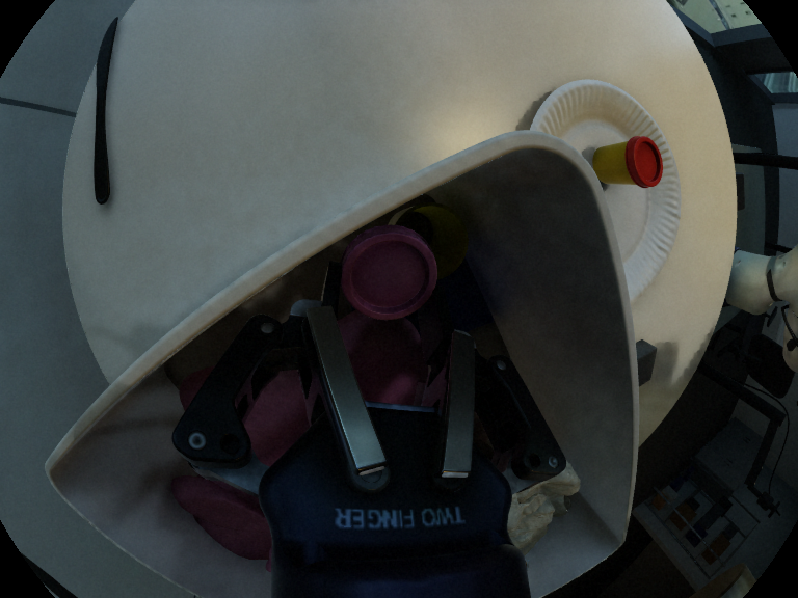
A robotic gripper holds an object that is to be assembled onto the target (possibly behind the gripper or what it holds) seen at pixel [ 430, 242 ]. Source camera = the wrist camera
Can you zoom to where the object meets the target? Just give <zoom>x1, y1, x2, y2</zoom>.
<zoom>270, 170, 530, 430</zoom>
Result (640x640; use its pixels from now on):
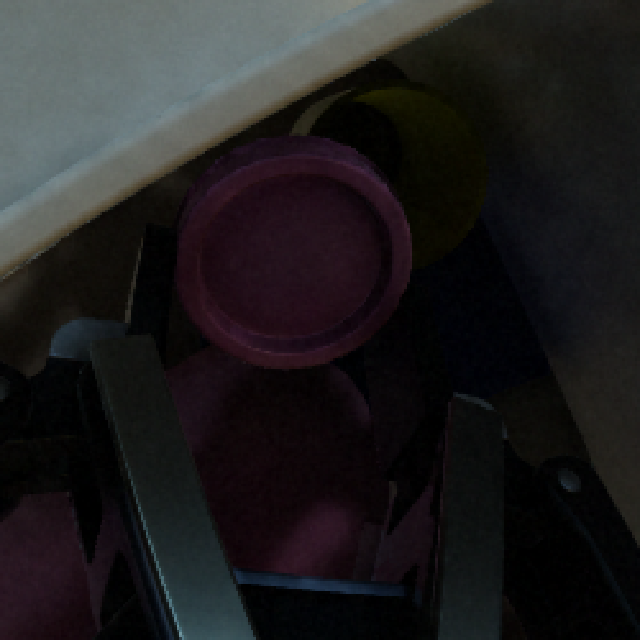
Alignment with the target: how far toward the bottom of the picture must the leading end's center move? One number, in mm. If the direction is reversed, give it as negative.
-12.5
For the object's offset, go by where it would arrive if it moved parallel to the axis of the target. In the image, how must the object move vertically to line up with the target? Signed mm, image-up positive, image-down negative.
+12.5 mm
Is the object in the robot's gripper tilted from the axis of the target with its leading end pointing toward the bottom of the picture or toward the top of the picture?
Up
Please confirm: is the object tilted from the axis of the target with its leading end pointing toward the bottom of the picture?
No
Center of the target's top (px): (395, 178)
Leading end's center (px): (289, 249)
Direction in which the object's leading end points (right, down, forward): [-0.16, -0.48, 0.86]
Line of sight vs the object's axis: 25°
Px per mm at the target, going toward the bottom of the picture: 4.4
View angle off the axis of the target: 17°
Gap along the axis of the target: 14.9 mm
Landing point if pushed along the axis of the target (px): (281, 235)
